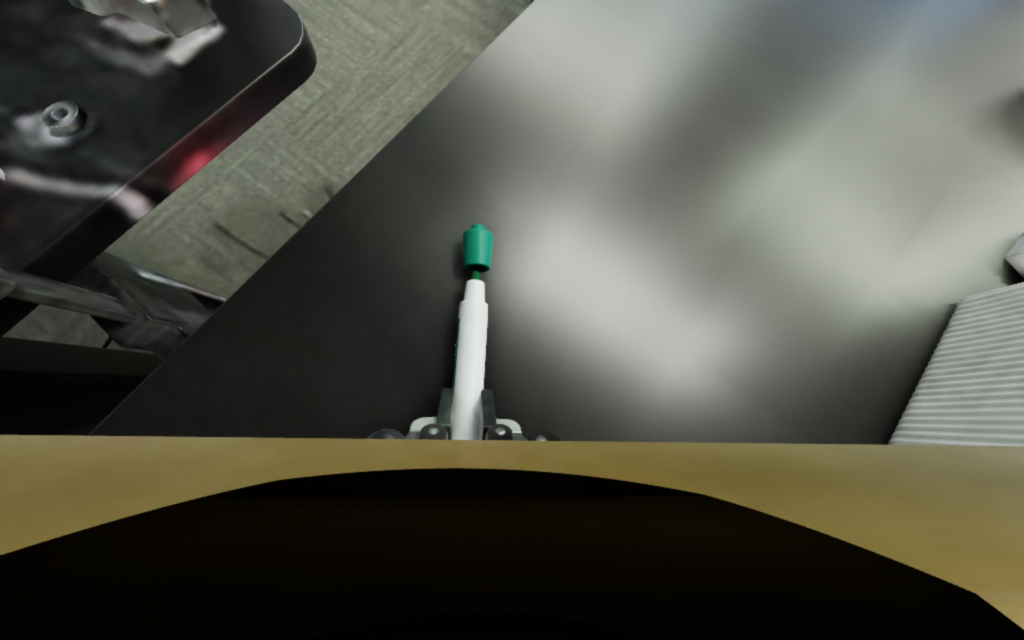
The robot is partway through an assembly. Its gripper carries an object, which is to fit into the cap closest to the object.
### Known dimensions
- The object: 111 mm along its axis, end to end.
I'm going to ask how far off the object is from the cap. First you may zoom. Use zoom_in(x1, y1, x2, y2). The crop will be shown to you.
zoom_in(430, 240, 530, 340)
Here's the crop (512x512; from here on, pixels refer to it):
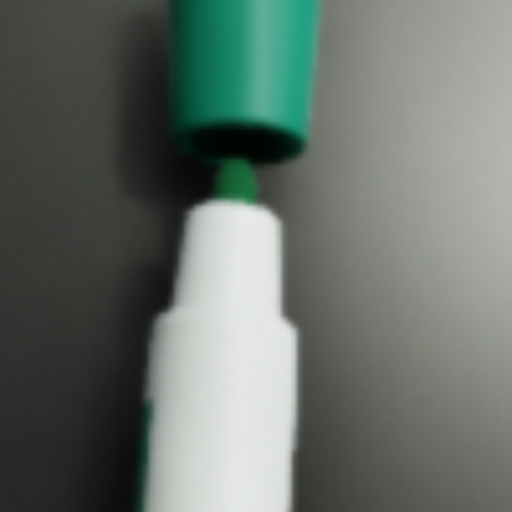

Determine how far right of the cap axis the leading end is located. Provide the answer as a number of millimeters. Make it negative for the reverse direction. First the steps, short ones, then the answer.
Leading end at (237, 162), cap at (239, 145)
Gap along the axis ≈ 2.3 mm
Pushed straight in, it lands at (238, 144)
Its miss has a component of 1.6 px left
Scale that way ≈ 8.18 px/mm
Offset = 1.6 / 8.18 = 0.2 mm
=> -0.2

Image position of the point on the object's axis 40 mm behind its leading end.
(214, 482)

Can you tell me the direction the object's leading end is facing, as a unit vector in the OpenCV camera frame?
[0.04, -0.97, 0.23]
